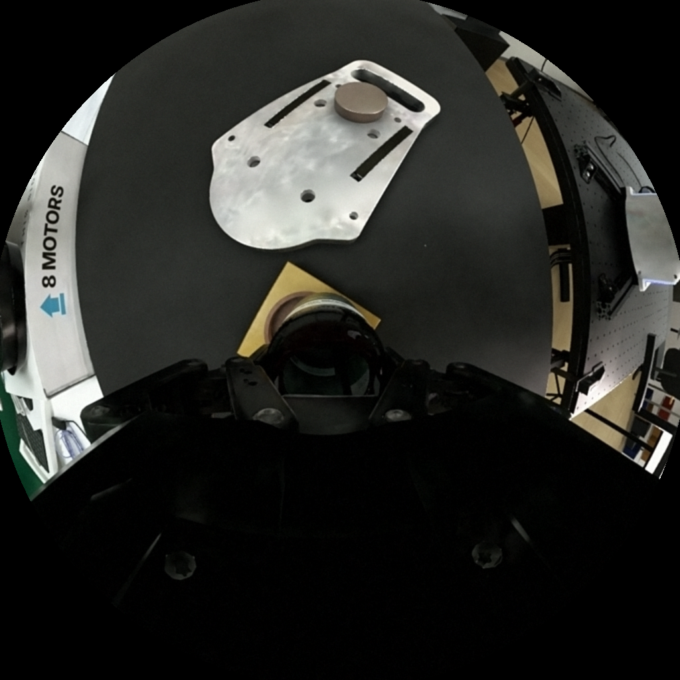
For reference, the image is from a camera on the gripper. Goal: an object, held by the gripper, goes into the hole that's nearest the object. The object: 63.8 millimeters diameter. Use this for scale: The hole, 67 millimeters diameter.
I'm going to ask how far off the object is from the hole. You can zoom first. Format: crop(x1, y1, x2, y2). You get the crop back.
crop(260, 220, 490, 450)
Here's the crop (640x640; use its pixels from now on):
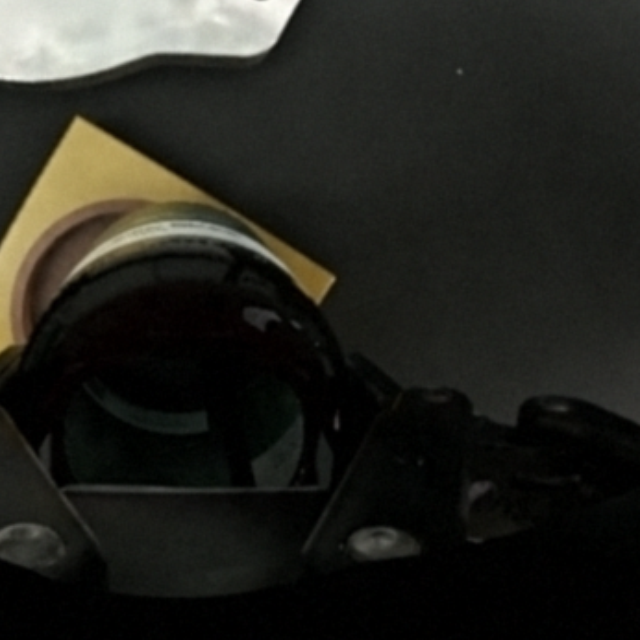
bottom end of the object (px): [178, 303]
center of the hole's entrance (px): [125, 317]
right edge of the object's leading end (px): [276, 302]
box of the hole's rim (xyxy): [22, 211, 231, 418]
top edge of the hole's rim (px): [123, 211]
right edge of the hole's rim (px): [232, 316]
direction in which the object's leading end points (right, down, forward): [-0.07, -0.29, 0.96]
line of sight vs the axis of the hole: 12°
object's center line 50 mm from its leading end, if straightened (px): [179, 338]
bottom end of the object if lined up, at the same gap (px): [124, 320]
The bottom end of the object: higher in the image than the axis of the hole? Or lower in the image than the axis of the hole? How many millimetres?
higher, 5 mm
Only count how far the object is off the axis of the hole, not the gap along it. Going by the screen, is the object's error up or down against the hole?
The error is up on the screen.
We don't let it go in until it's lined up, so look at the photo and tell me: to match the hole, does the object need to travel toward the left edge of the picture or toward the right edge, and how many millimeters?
Toward the left edge, 17 mm
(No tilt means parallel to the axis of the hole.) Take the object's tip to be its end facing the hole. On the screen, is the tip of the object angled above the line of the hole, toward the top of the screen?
Yes
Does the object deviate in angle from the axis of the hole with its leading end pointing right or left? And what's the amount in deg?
0°
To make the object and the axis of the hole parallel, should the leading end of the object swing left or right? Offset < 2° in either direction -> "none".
none
